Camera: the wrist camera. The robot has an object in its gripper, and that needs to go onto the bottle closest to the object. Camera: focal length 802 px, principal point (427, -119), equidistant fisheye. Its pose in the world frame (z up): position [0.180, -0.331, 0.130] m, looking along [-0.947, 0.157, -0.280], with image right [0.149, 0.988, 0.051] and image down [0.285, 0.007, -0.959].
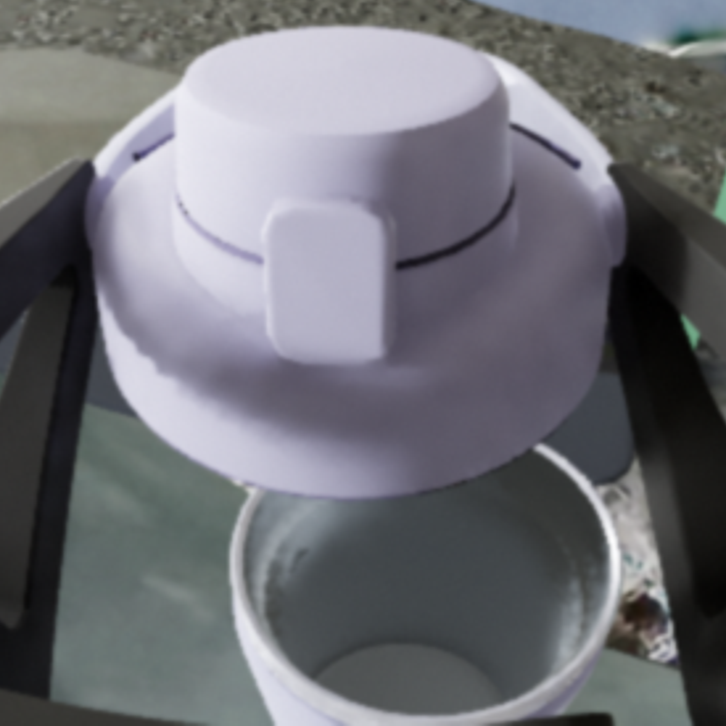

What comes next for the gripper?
Tilt the object's upper end 2.2 degrees to the right and 10.1 degrees nearer to the camera, pivoting on its bottom. Move the object 12.9 mm to the right and 17.3 mm nearer to the camera. Then push it straight on.

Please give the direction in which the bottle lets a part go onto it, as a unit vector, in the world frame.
[0.00, 0.00, -1.00]

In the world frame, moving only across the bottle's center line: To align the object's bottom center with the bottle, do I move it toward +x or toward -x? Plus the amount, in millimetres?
19.1 mm +x

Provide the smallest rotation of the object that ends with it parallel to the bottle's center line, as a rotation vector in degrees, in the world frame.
[-1, 10, 0]

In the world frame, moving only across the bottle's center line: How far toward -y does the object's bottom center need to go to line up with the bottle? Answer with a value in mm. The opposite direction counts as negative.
-10.1

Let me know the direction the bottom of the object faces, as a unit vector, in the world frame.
[0.18, 0.01, -0.98]

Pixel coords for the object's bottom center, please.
(354, 323)

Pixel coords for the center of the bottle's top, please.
(428, 553)

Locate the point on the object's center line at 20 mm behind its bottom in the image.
(350, 207)

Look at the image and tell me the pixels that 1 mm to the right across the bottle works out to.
6.2

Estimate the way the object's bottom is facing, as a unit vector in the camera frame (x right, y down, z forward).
[-0.01, 0.99, 0.11]

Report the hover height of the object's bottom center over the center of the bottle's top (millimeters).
41.4

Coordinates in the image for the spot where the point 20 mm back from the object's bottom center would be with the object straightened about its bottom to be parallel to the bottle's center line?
(354, 223)

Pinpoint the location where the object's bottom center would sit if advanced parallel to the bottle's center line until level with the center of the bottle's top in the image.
(355, 468)
